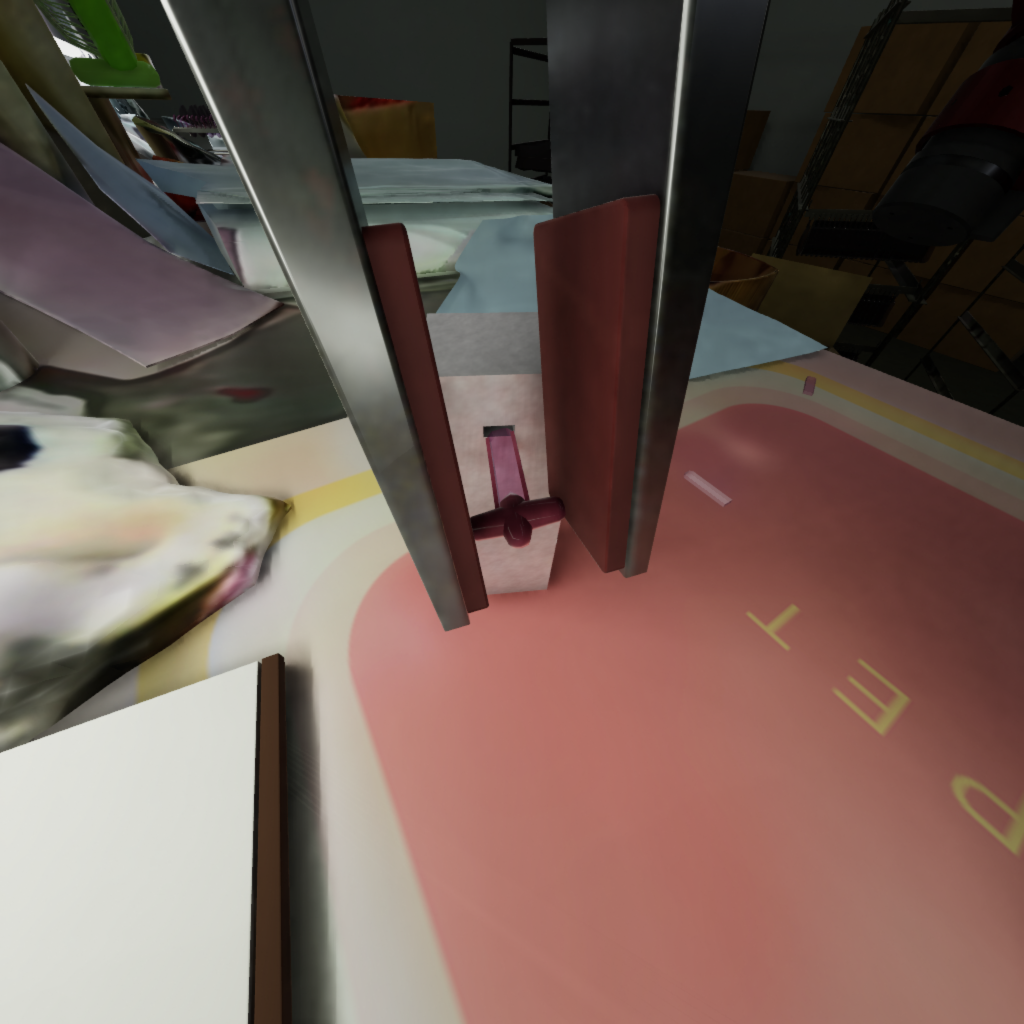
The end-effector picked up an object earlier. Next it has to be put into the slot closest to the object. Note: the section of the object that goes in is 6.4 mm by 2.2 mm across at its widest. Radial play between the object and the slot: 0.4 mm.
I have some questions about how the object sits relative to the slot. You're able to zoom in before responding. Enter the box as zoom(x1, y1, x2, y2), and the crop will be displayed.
zoom(400, 380, 560, 540)
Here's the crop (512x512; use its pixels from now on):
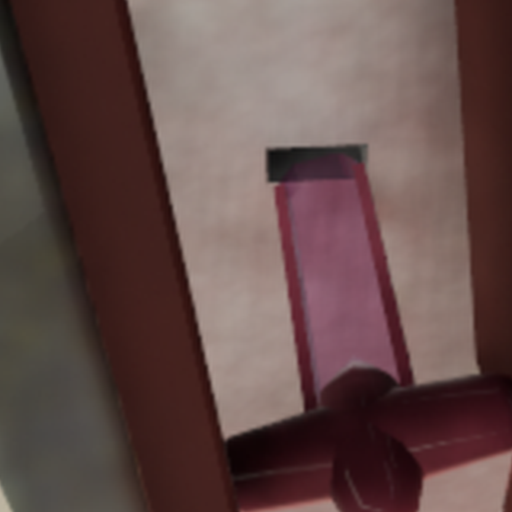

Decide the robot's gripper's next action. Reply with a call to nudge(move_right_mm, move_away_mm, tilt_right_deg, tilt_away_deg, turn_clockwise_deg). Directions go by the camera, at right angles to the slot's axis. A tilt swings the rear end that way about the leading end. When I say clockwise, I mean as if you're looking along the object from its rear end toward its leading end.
nudge(-0.1, 0.1, -1, 0, 14)

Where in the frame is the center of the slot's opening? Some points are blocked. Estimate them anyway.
[317, 163]

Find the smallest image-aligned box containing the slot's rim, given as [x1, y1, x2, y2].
[265, 144, 367, 183]

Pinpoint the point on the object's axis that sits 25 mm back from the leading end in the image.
[368, 437]

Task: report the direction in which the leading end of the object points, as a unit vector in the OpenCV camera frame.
[-0.13, -0.74, 0.66]

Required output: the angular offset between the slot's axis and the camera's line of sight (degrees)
36°

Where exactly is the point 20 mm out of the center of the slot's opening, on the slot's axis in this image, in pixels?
[348, 366]

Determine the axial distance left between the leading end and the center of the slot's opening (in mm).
0.8 mm

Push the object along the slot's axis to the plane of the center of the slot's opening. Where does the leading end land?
[318, 162]

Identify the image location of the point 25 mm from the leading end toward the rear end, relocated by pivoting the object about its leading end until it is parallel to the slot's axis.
[361, 439]
